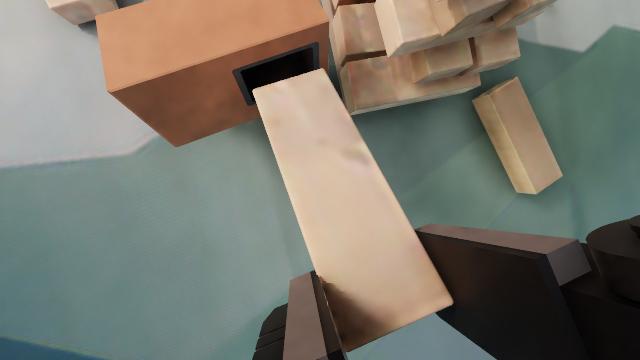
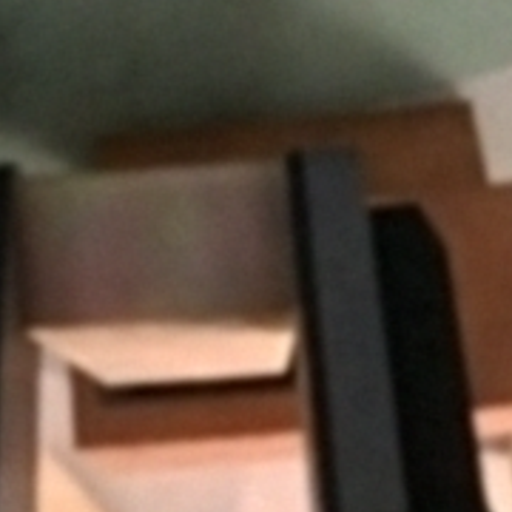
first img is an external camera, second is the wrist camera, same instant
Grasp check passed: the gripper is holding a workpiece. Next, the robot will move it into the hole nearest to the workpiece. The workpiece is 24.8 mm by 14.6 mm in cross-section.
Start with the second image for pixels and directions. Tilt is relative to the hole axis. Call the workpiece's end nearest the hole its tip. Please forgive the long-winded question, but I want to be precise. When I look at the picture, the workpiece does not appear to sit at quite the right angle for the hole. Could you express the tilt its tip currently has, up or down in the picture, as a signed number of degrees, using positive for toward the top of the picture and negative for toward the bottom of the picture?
+5.5°
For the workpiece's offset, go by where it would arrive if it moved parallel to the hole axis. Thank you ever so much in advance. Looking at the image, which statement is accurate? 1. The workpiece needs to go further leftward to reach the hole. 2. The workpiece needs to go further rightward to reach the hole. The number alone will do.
2
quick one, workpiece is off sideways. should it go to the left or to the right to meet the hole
to the right
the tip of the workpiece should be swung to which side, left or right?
right
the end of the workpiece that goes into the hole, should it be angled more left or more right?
right
